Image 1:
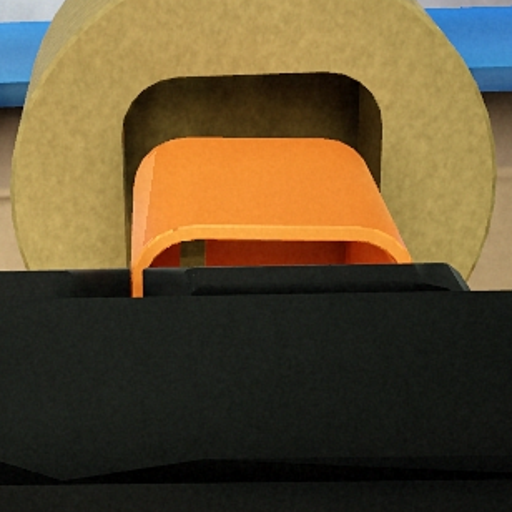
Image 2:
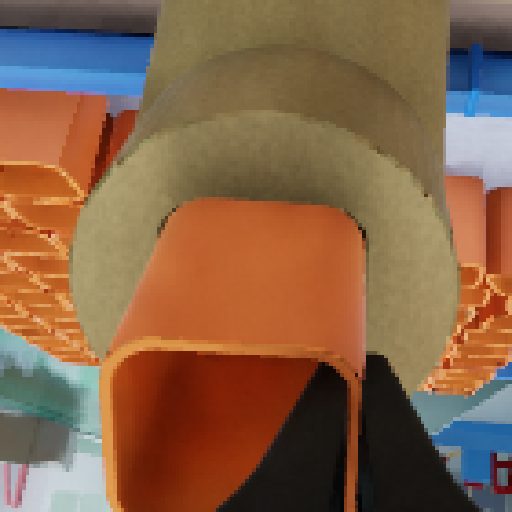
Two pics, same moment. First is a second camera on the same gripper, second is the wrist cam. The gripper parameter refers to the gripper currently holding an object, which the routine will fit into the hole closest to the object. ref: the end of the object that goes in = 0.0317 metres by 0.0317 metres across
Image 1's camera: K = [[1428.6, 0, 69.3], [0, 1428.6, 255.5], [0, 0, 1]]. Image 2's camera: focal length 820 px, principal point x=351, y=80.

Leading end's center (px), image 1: x=248, y=244
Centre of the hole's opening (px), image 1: x=251, y=197
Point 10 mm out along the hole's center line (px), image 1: x=257, y=224
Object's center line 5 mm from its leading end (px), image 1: x=251, y=257
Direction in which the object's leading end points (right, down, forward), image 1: [0.05, -0.38, 0.93]
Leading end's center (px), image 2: x=264, y=282
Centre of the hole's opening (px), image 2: x=263, y=294
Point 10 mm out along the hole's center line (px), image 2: x=255, y=331
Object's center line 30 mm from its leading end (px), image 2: x=236, y=418
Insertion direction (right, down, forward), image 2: [0.02, -0.34, 0.94]
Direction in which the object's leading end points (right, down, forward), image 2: [0.02, -0.36, 0.93]
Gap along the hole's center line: 4.1 mm
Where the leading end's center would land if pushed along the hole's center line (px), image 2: x=267, y=268
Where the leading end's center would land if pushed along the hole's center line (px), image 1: x=246, y=232
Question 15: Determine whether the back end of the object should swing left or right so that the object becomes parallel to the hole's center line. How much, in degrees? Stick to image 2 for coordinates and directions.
Left, 0.5°
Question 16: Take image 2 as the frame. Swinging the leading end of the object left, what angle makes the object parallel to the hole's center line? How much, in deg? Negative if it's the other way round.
-0.5
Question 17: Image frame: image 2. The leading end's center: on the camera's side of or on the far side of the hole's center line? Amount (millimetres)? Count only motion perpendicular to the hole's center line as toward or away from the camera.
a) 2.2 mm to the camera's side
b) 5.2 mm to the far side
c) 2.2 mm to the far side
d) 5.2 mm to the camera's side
d
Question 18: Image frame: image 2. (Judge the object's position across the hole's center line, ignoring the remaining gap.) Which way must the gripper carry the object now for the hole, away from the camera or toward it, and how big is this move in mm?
Away from the camera, 5.2 mm.
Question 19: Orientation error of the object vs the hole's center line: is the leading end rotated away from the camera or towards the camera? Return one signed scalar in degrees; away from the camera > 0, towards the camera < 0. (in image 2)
-0.8
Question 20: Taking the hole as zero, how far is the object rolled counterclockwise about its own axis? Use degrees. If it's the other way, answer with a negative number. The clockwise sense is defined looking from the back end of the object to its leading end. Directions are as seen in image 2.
-2.2
